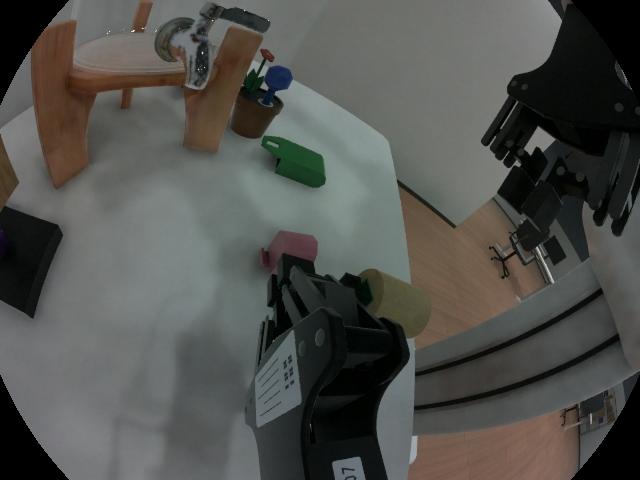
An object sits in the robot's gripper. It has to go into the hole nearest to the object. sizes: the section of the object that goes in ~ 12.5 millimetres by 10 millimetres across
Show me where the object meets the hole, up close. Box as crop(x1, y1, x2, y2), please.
crop(310, 240, 410, 340)
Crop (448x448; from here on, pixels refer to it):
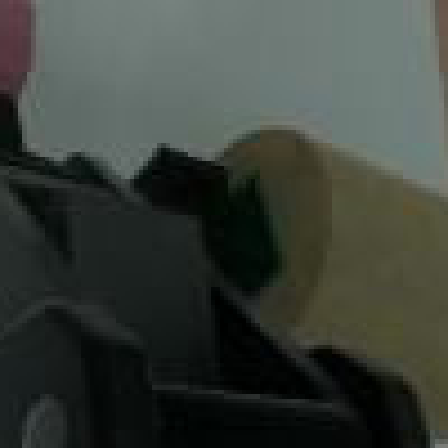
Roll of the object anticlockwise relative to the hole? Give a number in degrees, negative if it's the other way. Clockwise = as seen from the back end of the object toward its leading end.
-7
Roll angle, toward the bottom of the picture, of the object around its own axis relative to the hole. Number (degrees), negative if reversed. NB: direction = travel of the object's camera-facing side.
7
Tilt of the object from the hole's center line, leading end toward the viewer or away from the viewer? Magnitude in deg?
3° toward
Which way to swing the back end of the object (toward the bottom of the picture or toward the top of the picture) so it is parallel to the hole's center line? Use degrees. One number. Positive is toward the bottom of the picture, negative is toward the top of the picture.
-2
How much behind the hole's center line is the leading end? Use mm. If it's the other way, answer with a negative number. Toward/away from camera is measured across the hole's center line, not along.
4.6
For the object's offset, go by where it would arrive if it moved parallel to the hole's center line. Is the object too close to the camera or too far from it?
Too far
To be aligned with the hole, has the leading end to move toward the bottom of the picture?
Yes
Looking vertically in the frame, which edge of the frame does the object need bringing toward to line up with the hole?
The bottom edge
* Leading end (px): (213, 222)
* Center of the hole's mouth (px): (234, 254)
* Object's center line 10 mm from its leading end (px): (151, 201)
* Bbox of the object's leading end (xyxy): [189, 166, 238, 277]
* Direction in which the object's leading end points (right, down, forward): [0.89, 0.35, 0.29]
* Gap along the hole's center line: 2.2 mm
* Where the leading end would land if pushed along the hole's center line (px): (225, 226)
